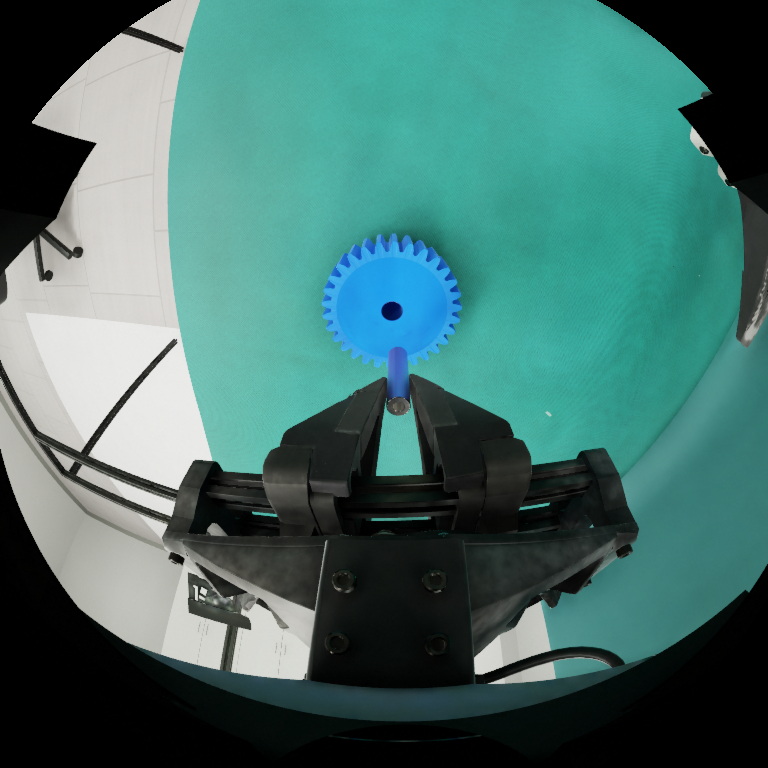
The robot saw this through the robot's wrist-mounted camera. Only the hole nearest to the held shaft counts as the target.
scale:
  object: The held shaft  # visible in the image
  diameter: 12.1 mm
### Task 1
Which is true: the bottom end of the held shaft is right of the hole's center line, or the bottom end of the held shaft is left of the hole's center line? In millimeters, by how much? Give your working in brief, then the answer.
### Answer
Leading end at [397, 354], hole at [392, 311]
Gap along the axis ≈ 27.7 mm
Pushed straight in, it lands at [396, 334]
Its miss has a component of 3.5 px right
Scale that way ≈ 1.43 px/mm
Offset = 3.5 / 1.43 = 2.4 mm
So: right, 2.4 mm

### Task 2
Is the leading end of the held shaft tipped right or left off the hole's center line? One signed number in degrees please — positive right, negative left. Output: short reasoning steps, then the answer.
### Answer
Leading end at [397, 354]
50 mm back along its center line: [398, 402]
If it were straight, that would be at [400, 408]
The difference has a component of 2.0 px left
At about 1.98 px/mm, that's 2.0 / 1.98 = 1.0 mm
Its rear end leans asin(1.0 / 50) = 1° that way, so its leading end points right
So: 1

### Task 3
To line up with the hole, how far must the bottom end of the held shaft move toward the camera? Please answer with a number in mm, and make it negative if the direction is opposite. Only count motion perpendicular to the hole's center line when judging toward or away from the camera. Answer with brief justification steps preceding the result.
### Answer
Leading end at [397, 354], hole at [392, 311]
Gap along the axis ≈ 27.7 mm
Pushed straight in, it lands at [396, 334]
Its miss has a component of 23.1 px away from the camera
Scale that way ≈ 1.27 px/mm
Offset = 23.1 / 1.27 = 18.2 mm
So: 18.2

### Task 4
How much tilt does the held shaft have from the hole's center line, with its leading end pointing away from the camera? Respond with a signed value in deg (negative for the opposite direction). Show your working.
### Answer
If it were straight, the held shaft would be seen about 33° from end-on
It's seen about 29° from end-on
Its rear end leans 33 - 29 = 4° toward the camera, so its leading end points away from the camera
So: 4
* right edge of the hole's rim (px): [402, 310]
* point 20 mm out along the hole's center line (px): [392, 324]
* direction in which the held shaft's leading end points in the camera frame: [0.03, -0.56, 0.83]
